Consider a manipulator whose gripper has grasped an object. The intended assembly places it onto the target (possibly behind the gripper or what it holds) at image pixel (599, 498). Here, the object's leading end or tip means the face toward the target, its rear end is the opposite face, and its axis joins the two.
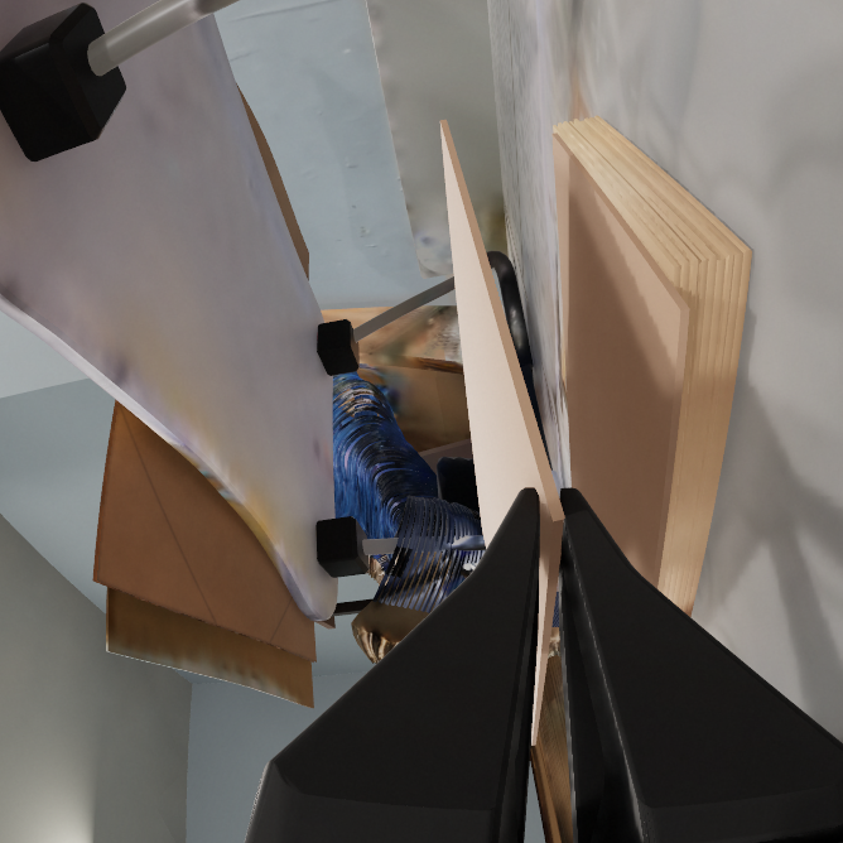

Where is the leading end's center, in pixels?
[501, 527]
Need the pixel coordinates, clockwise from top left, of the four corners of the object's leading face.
[445, 110], [565, 518], [535, 746], [485, 529]
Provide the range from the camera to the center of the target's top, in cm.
27.1 cm
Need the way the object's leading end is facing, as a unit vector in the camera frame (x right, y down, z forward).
[0.98, -0.17, 0.14]
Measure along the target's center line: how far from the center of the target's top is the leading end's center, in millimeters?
42.0 mm
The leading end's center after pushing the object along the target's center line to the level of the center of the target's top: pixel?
[609, 508]
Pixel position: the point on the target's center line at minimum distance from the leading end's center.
[499, 516]
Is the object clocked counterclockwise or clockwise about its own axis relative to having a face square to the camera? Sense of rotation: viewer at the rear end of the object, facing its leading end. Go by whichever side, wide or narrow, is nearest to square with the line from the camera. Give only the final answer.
Counterclockwise
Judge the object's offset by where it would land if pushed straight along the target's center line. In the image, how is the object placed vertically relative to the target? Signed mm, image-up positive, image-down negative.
-4.5 mm
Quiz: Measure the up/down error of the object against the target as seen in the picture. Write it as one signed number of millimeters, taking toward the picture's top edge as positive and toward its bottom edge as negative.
-4.5 mm
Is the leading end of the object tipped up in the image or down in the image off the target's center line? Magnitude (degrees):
Up, 1°
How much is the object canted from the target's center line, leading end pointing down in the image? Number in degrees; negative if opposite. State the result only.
-1
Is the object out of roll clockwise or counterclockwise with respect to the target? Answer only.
Clockwise
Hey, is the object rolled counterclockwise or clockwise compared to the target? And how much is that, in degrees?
Clockwise, 12°
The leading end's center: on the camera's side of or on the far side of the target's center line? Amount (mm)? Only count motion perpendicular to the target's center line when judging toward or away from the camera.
Can't tell exactly from this view: somewhere between 26.0 mm to the camera's side and 12.0 mm to the camera's side. A closer look or another angle would help.
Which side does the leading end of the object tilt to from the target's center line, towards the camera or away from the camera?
Away
